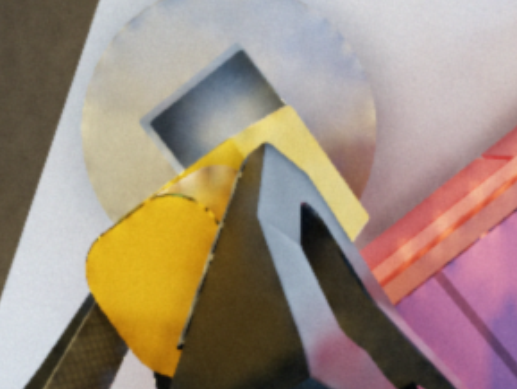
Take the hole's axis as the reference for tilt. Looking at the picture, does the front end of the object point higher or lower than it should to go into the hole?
higher

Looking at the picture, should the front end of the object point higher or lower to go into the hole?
lower

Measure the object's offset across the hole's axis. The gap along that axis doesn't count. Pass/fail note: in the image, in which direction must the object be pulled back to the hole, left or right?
Left

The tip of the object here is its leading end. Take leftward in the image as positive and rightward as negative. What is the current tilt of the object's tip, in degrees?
-16°

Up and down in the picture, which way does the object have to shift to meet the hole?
Up

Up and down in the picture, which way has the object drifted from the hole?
Down

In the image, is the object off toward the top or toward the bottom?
Bottom

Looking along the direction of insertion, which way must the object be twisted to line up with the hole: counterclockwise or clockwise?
counterclockwise
